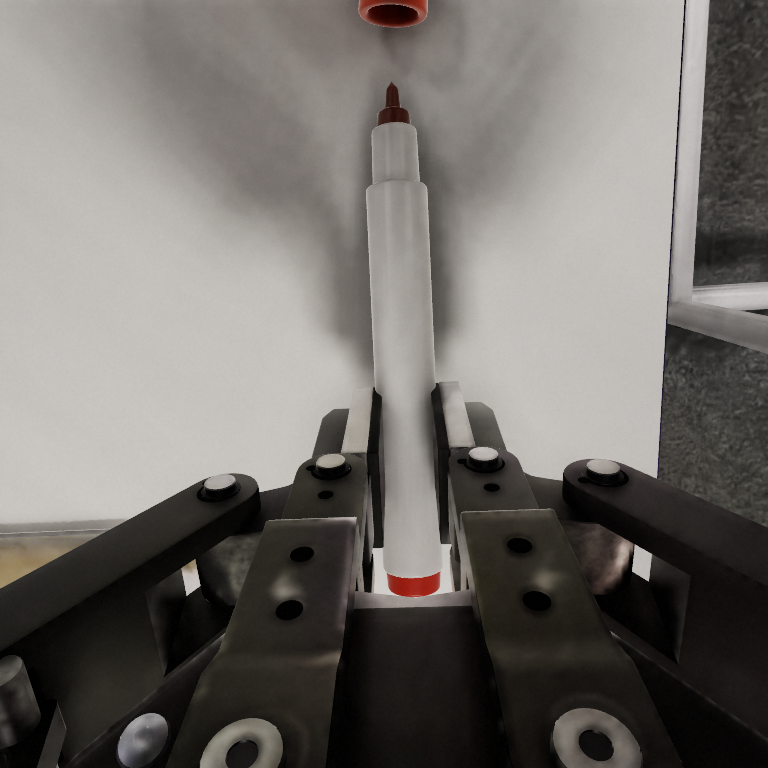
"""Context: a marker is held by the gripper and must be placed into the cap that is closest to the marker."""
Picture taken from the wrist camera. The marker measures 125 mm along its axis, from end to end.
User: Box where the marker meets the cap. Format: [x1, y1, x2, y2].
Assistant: [260, 0, 560, 300]
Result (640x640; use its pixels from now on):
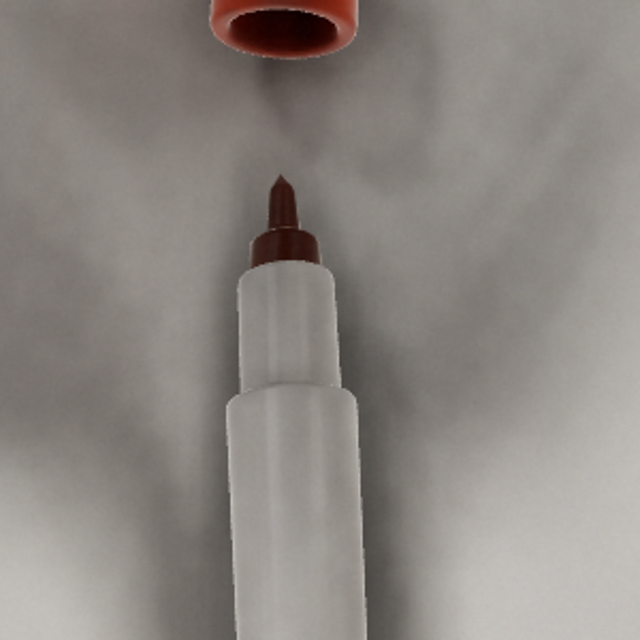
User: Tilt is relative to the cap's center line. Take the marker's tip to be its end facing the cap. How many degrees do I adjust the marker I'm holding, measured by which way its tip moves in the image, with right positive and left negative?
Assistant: 4.8°
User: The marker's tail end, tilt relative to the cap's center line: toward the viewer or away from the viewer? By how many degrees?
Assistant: Toward, 12.8 deg
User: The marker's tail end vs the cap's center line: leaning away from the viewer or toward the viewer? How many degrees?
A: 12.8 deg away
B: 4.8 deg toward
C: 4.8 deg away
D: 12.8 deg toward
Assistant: D
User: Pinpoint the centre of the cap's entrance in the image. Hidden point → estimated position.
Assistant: [283, 33]
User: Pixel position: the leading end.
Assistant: [280, 173]
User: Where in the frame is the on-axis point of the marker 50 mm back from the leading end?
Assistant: [300, 611]
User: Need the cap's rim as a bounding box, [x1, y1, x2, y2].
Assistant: [230, 11, 336, 53]
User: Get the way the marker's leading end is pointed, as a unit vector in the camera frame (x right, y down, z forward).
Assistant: [-0.05, -1.00, -0.03]
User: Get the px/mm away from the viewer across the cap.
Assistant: 3.5
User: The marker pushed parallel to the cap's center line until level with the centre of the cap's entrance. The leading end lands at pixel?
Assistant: [286, 31]
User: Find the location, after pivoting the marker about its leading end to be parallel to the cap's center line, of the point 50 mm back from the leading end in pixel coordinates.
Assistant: [263, 614]
